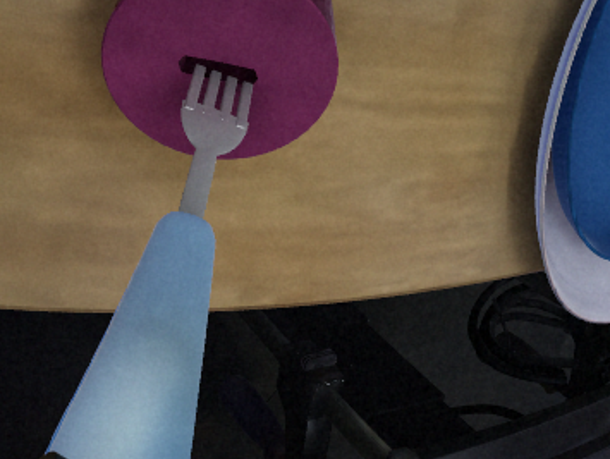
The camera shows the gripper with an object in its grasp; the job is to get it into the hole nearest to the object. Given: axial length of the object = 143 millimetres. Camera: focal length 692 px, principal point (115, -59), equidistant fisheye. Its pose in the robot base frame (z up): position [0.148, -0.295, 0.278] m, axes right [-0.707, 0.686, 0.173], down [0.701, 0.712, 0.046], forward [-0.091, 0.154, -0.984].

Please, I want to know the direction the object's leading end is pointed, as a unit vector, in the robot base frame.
[-0.57, -0.01, -0.82]
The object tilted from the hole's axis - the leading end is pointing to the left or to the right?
right
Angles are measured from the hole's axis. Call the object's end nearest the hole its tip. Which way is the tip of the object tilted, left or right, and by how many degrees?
Right, 2 degrees
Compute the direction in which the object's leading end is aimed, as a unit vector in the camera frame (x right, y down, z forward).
[0.26, -0.44, 0.86]
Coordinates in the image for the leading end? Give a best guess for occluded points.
(224, 74)
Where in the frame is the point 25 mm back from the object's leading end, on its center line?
(211, 133)
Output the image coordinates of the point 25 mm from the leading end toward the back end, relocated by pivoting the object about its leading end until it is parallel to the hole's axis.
(215, 130)
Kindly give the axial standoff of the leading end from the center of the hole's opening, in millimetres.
1 mm
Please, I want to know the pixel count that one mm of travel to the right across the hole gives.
3.5
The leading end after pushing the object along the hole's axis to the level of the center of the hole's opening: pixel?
(224, 73)
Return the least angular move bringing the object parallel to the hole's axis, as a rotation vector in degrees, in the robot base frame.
[0, -4, 0]
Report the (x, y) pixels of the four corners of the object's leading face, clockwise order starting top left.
(196, 62), (253, 83), (251, 87), (195, 66)
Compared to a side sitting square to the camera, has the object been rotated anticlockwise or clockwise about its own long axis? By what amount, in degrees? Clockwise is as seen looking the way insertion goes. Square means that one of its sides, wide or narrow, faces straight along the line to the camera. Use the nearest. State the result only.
clockwise, 10°
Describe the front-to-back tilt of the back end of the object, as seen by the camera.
Leaning away from the camera
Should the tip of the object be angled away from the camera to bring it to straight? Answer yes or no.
yes
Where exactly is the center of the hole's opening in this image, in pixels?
(217, 70)
